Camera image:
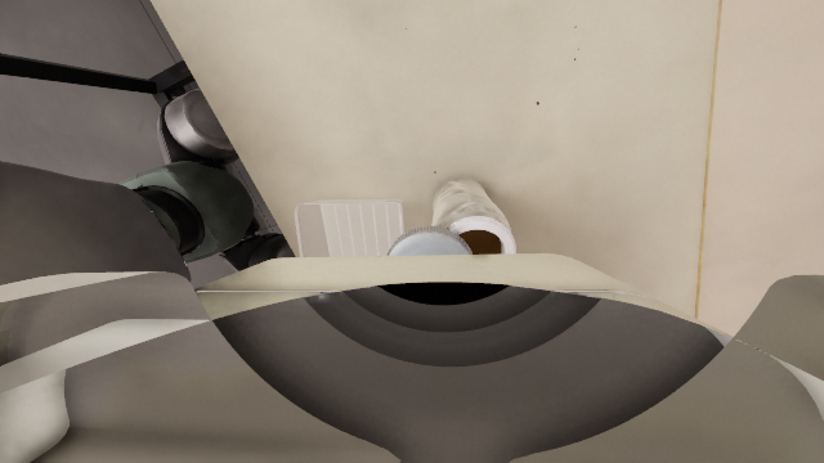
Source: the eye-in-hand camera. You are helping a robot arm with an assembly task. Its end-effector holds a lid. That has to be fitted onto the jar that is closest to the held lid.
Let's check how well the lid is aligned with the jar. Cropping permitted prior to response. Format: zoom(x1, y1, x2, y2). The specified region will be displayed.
zoom(300, 120, 560, 380)
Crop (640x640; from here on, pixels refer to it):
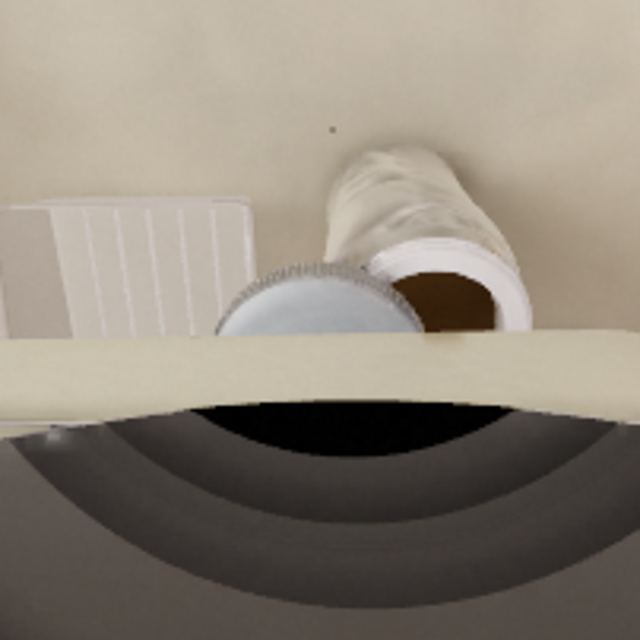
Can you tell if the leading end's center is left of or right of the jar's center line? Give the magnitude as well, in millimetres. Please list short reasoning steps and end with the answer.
Leading end at (318, 366), jar at (431, 339)
Gap along the axis ≈ 3.5 mm
Pushed straight on, it lands at (319, 358)
Its miss has a component of 113.7 px left
Scale that way ≈ 4.33 px/mm
Offset = 113.7 / 4.33 = 26.3 mm
=> 26.3 mm left
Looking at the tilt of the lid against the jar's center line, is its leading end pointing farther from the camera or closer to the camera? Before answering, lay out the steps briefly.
If it were straight, the lid would be seen about 31° from end-on
It's seen about 25° from end-on
Its rear end leans 31 - 25 = 6° closer to the camera, so its leading end points farther from the camera
=> farther
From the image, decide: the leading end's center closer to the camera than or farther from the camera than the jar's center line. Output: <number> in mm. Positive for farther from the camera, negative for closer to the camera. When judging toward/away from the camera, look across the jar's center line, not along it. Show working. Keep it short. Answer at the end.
Leading end at (318, 366), jar at (431, 339)
Gap along the axis ≈ 3.5 mm
Pushed straight on, it lands at (319, 358)
Its miss has a component of 9.6 px farther from the camera
Scale that way ≈ 3.77 px/mm
Offset = 9.6 / 3.77 = 2.5 mm
=> 2.5
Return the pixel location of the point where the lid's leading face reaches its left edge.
(212, 375)
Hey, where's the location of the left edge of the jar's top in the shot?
(335, 347)
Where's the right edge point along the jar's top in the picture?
(532, 330)
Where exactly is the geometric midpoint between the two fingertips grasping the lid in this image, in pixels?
(316, 355)
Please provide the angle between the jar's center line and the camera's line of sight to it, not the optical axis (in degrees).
29
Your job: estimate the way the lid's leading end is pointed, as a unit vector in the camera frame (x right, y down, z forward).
[0.10, -0.29, 0.95]
